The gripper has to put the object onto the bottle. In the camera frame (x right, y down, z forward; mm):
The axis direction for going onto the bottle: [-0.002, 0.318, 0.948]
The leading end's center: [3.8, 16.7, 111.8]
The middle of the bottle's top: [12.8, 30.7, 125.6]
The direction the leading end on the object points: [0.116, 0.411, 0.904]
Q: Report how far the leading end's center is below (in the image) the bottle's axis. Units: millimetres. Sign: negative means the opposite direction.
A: -8.8
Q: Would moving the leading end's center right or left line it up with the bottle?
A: Right
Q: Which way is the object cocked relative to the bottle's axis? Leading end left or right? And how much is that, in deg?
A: Right, 7°
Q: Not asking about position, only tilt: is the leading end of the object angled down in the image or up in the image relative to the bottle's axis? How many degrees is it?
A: Down, 6°
